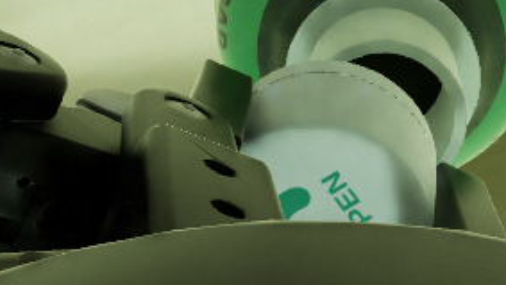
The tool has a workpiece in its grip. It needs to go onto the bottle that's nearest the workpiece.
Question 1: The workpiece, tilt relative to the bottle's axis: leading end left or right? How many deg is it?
right, 2°

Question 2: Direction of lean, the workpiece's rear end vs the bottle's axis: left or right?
left

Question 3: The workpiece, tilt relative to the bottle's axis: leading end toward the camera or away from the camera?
toward

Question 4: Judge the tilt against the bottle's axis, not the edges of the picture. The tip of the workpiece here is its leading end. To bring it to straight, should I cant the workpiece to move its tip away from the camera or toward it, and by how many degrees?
Tip away from the camera, 5°

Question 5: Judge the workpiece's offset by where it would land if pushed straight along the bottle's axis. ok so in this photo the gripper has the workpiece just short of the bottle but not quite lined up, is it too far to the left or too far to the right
too far to the left

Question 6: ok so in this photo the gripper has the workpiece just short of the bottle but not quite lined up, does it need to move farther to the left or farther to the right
farther to the right

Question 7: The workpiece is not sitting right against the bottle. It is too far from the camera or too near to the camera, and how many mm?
Too far from the camera, by 2 mm.

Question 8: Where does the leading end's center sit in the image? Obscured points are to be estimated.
[327, 160]

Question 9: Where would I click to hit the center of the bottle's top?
[383, 120]

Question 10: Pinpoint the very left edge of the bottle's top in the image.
[299, 117]

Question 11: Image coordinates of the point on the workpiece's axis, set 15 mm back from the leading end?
[318, 210]

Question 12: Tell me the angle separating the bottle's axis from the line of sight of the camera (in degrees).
19°

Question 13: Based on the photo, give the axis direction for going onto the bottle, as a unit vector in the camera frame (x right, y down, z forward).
[0.06, -0.25, 0.97]

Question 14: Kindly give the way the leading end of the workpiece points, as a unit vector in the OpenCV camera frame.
[0.10, -0.32, 0.94]

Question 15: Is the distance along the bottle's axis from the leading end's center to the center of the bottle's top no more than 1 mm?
no

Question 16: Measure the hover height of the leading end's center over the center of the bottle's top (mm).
14 mm

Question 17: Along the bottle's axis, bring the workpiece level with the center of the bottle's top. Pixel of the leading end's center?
[329, 128]

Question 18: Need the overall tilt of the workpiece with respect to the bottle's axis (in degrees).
5°
